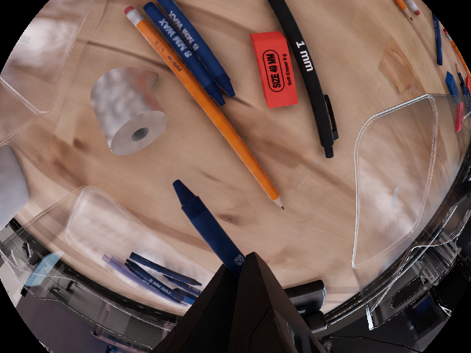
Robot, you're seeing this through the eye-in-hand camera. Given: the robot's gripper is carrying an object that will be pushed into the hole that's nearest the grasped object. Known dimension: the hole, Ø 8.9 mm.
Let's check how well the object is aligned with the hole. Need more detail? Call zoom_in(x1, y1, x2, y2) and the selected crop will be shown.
zoom_in(70, 70, 250, 250)
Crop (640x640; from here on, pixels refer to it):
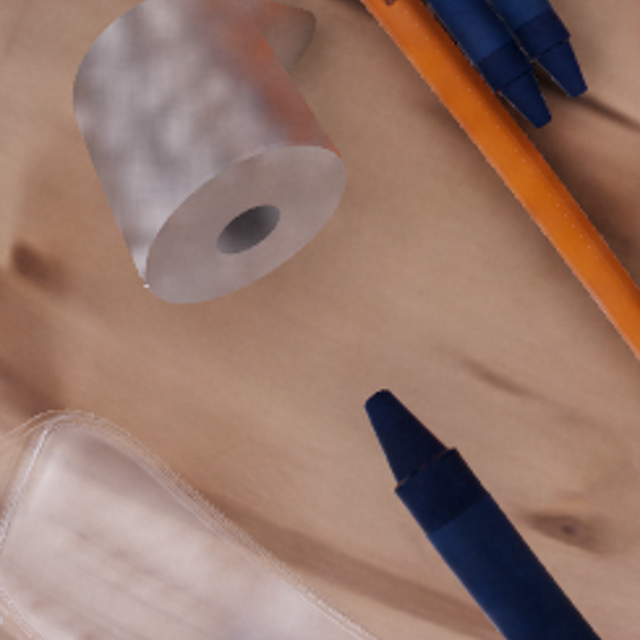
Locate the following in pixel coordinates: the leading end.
(374,396)
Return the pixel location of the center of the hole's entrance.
(248,230)
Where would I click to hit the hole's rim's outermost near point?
(239,214)
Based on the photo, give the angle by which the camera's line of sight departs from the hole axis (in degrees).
61
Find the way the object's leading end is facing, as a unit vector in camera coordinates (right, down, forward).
[-0.58, -0.82, -0.02]
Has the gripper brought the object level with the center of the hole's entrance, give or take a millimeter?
no
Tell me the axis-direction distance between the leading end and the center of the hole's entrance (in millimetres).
26.7
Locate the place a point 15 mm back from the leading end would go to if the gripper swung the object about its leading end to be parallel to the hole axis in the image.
(457,513)
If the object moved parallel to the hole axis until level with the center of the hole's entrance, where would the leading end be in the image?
(255,206)
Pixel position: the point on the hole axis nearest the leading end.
(362,412)
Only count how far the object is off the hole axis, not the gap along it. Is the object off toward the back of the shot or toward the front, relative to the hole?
Toward the front
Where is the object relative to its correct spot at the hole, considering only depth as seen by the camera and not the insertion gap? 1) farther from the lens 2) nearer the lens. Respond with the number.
2
